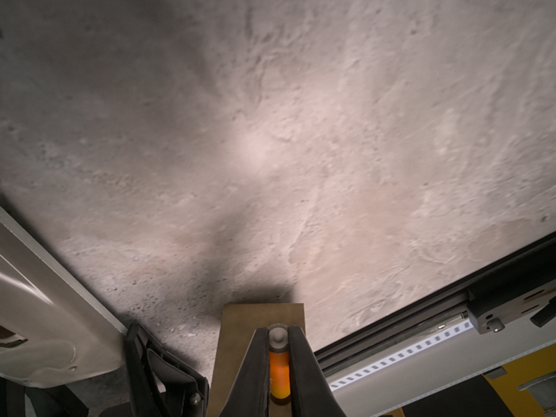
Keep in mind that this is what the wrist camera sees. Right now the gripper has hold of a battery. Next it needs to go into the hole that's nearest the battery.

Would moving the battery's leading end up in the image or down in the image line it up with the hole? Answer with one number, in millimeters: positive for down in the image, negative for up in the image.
+0.5

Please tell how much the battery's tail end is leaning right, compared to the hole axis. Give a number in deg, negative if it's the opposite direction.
+1

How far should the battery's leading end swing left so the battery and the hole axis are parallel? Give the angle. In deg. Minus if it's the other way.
-1

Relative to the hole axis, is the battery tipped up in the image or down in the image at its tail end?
Up
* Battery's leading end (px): [280, 385]
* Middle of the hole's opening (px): [281, 389]
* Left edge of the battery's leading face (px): [269, 385]
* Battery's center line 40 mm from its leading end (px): [278, 341]
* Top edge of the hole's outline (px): [281, 374]
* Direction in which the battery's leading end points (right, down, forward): [0.03, 0.78, 0.62]
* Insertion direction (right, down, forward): [0.04, 0.73, 0.68]
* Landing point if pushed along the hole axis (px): [281, 388]
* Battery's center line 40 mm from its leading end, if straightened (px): [277, 351]
